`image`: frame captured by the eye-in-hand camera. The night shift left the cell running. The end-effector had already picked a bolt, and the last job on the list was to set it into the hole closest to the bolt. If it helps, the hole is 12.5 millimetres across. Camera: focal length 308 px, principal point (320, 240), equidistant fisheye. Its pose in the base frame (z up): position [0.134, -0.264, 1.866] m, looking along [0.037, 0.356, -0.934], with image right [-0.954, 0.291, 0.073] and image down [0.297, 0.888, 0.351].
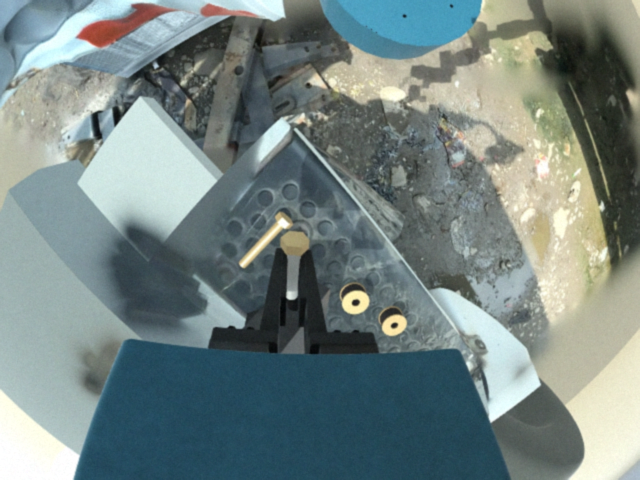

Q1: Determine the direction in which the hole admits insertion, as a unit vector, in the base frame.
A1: [0.34, 0.89, -0.30]

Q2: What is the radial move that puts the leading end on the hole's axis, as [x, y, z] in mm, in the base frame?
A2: [-3.7, -1.8, -9.5]

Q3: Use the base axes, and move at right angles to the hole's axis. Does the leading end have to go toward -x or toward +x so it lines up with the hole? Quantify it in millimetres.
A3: 3.7 mm -x

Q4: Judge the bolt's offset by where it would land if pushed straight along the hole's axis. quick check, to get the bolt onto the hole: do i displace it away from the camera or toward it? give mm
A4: away from the camera, 10.0 mm

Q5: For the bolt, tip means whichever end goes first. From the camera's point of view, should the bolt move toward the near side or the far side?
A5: Toward the far side.

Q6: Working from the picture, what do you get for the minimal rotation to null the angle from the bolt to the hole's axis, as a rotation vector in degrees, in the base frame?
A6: [0, 0, 1]

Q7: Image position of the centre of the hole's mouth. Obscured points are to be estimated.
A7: (295, 304)

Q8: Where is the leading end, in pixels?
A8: (291, 295)

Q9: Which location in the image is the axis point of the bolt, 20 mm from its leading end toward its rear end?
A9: (292, 273)

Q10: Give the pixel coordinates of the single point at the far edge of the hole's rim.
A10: (295, 297)

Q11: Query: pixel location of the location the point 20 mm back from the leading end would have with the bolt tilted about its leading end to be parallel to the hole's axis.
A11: (292, 273)

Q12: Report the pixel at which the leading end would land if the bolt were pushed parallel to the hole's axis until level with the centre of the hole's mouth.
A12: (290, 315)
